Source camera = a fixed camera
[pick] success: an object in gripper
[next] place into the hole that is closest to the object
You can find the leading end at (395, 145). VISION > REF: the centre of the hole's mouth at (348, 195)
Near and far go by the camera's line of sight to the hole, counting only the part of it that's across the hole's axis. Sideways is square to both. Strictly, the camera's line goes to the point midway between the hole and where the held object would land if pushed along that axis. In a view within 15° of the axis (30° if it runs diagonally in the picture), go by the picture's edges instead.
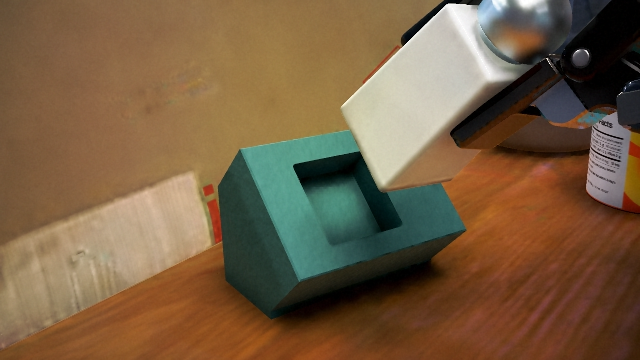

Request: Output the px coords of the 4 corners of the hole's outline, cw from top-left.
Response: (291, 164), (364, 150), (404, 225), (330, 246)
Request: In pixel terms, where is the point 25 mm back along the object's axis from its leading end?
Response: (437, 104)
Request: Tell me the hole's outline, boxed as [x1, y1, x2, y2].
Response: [291, 150, 404, 246]
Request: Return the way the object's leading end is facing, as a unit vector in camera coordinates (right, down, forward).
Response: [-0.47, 0.51, 0.72]
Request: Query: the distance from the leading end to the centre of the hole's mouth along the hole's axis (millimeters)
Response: 37.2
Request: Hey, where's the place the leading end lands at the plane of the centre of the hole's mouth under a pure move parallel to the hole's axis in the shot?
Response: (349, 196)
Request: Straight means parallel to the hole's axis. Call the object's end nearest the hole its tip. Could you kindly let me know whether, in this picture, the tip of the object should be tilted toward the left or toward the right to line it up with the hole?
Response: The tip should be tilted toward the right.
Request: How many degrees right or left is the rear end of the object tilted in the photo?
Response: 3° right.
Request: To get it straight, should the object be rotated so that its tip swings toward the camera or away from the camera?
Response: Away from the camera
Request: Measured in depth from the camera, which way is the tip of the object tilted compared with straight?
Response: Toward the camera
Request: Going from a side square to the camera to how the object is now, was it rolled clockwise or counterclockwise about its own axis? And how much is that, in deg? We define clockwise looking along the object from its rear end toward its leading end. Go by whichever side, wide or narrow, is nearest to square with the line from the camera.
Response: 27° clockwise
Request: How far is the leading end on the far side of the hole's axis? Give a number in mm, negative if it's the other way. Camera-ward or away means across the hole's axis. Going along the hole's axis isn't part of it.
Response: -0.1
